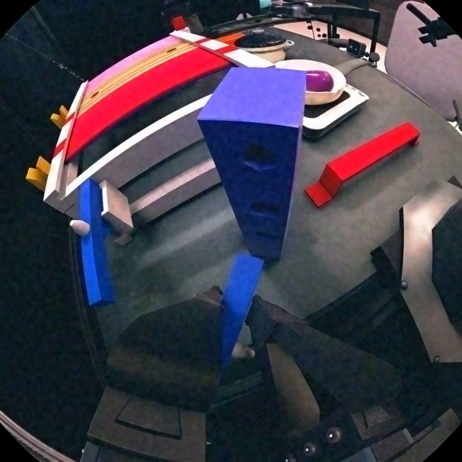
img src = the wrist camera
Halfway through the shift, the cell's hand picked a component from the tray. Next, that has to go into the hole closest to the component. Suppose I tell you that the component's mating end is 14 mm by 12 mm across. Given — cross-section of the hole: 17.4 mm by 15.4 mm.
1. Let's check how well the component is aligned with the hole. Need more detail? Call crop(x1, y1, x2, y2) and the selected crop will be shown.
crop(180, 180, 370, 370)
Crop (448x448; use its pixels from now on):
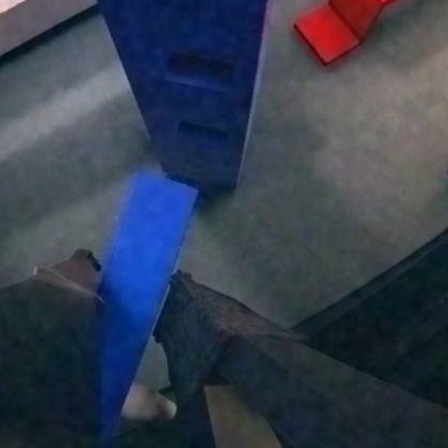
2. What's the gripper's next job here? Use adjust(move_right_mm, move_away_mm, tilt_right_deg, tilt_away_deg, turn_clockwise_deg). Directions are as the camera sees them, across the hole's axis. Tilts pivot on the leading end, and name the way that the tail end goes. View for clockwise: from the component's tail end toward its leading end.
adjust(0.0, -10.4, 2, -6, -19)
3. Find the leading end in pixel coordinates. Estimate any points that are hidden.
[165, 180]
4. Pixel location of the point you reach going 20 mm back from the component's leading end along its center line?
[138, 261]
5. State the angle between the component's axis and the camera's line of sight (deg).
84
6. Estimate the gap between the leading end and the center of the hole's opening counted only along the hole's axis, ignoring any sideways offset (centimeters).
2.4
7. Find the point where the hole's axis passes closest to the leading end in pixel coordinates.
[168, 171]
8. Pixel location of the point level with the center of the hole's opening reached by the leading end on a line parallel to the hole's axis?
[191, 89]
